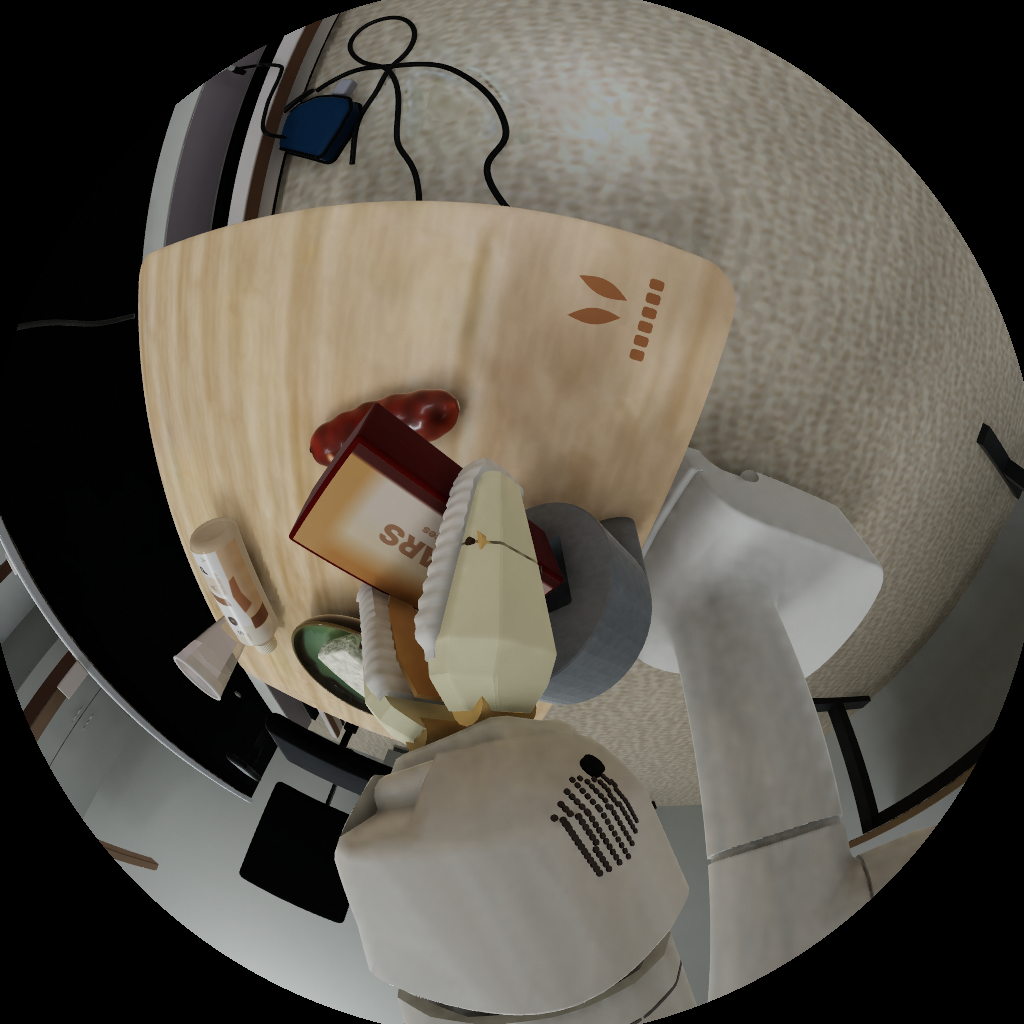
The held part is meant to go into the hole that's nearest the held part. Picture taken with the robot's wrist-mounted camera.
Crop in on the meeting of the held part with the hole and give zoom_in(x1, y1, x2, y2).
zoom_in(280, 350, 660, 730)
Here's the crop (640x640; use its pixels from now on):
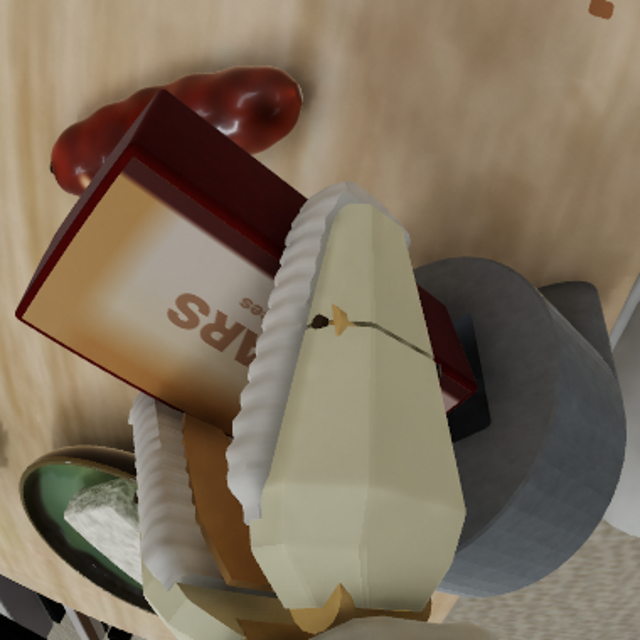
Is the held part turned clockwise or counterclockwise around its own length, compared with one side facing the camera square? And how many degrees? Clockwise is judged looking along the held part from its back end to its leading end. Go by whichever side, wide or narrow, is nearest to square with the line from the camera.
clockwise, 31°
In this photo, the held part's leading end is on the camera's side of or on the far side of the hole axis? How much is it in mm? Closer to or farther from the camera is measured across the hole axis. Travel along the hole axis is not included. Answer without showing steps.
far side, 0.4 mm
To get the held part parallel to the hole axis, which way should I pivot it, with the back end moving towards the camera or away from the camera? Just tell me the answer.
towards
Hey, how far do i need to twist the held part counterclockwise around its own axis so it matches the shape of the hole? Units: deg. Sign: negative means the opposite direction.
-12
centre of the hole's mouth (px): (403, 403)
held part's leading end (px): (396, 399)
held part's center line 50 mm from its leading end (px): (280, 328)
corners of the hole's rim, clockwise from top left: (336, 385), (470, 311), (492, 425), (337, 491)
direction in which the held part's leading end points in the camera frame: [0.69, 0.53, 0.50]
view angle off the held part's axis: 53°
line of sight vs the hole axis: 47°
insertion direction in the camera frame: [0.64, 0.51, 0.57]
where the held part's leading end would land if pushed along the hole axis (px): (403, 403)
